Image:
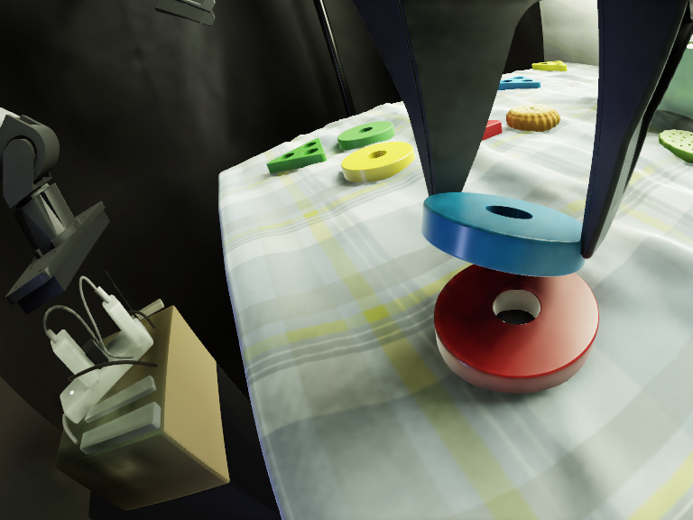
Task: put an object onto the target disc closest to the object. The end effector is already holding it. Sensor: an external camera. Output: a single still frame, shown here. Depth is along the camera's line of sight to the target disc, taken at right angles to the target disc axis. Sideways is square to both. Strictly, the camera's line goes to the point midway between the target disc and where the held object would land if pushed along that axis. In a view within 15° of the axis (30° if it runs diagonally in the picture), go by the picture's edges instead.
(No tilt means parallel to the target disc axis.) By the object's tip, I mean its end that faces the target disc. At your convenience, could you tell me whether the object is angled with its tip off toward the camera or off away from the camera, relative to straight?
Toward
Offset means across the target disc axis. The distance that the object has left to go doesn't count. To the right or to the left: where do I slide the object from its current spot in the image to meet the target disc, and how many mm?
To the right, 4 mm
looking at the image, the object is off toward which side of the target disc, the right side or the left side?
the left side
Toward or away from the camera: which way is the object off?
Away from the camera
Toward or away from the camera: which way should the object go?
Toward the camera
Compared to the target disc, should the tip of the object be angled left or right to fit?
Right.
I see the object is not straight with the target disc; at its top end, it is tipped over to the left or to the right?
It is tipped to the right.
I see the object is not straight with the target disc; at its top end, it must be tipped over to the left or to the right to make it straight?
It must be tipped to the left.
